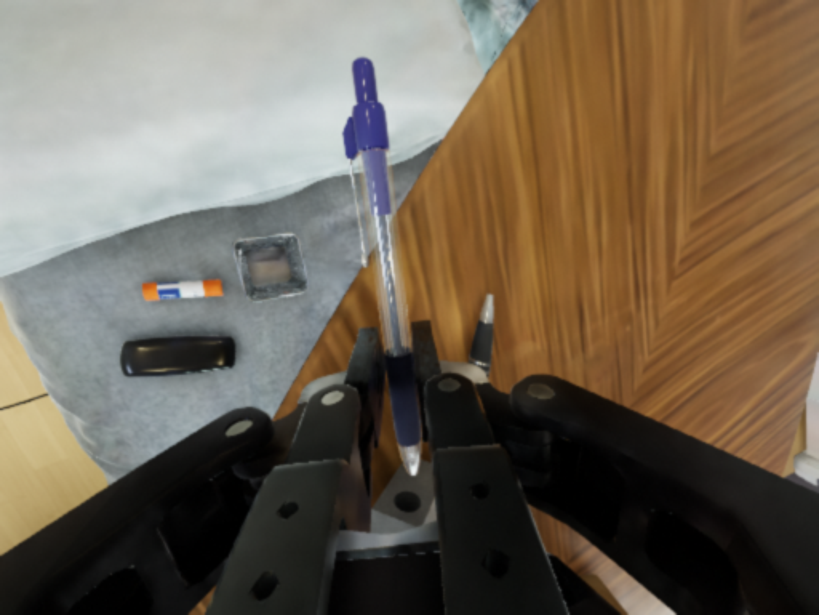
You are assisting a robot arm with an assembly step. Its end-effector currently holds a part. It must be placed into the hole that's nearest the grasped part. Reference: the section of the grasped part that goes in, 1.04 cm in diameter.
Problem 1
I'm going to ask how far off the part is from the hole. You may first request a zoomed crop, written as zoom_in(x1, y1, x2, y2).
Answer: zoom_in(330, 380, 520, 570)
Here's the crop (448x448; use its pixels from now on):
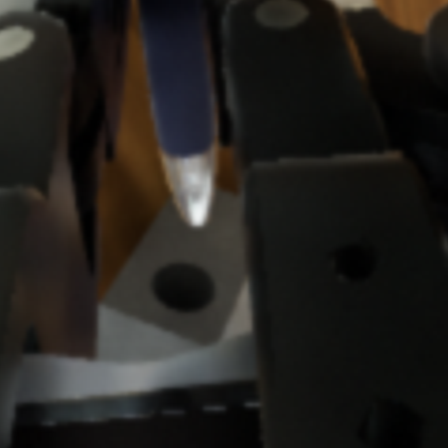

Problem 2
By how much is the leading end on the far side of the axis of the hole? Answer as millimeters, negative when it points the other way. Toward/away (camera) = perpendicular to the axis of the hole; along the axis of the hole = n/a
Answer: 3.0

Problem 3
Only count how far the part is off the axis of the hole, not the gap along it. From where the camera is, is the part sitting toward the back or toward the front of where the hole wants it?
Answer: back

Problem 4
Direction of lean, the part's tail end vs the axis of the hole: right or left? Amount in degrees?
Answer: 10° left

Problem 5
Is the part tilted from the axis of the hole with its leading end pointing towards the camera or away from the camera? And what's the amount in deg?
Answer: 10° away

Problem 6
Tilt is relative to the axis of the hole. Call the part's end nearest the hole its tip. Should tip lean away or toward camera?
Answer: toward
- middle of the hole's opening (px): (183,286)
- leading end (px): (197,217)
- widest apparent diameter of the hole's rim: 64 px
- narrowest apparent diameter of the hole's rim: 48 px
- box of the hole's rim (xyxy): [152, 262, 215, 312]
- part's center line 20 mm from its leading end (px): (185,124)
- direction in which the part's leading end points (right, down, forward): [0.10, 0.94, 0.33]
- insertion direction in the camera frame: [-0.09, 0.98, 0.17]
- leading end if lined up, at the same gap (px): (189,228)
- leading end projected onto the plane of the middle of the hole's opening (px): (191,274)
